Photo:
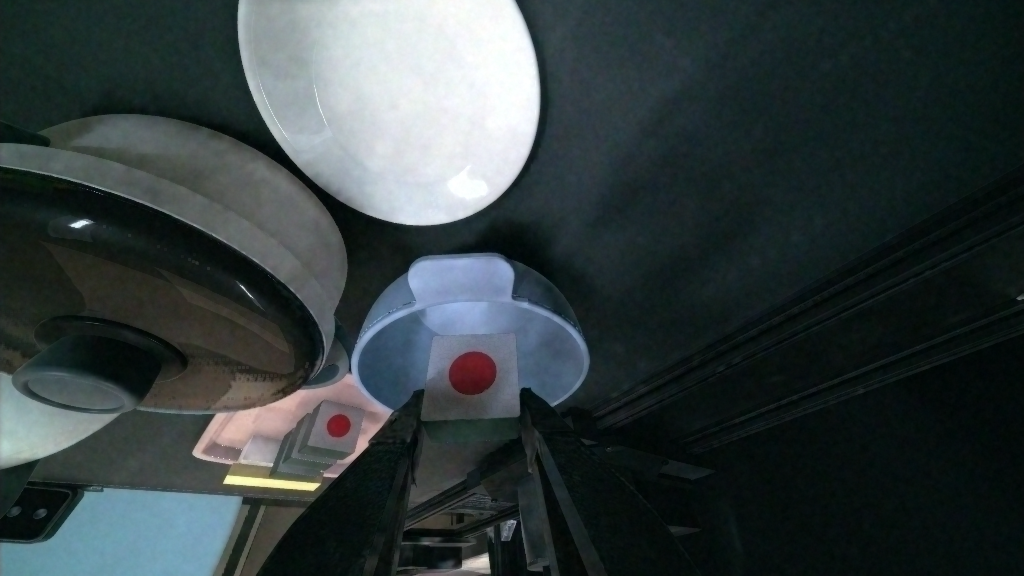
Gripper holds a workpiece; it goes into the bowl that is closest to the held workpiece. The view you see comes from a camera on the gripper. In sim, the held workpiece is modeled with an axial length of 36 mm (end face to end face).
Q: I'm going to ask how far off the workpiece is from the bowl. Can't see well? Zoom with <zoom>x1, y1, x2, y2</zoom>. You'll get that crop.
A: <zoom>200, 0, 750, 550</zoom>
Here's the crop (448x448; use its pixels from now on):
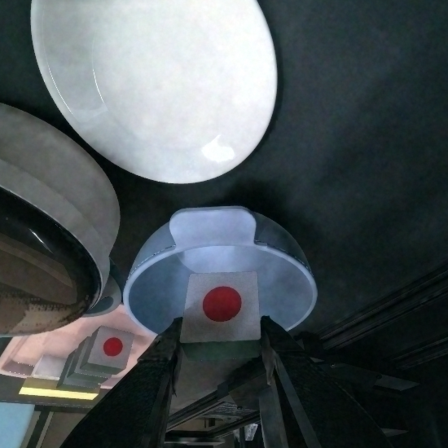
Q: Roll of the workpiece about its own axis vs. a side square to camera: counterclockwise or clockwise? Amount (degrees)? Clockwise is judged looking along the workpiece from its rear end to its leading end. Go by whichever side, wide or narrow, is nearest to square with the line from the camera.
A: 4° counterclockwise
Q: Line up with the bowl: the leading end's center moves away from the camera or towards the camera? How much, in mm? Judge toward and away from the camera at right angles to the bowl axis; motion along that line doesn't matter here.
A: 28.5 mm away
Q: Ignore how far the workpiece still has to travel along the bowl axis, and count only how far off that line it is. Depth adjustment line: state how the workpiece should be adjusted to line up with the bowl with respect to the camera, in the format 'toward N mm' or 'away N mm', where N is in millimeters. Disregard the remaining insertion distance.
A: away 28.5 mm
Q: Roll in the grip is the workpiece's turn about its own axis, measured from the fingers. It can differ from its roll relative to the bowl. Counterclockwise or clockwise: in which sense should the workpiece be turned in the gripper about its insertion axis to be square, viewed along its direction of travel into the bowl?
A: Clockwise
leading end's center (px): (224, 283)
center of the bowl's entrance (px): (224, 308)
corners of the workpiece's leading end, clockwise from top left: (189, 273), (257, 271), (256, 292), (195, 295)
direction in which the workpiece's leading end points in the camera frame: [-0.06, -0.72, 0.70]
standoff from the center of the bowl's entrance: 1.5 mm
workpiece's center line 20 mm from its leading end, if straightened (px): (225, 317)
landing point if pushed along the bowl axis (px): (224, 281)
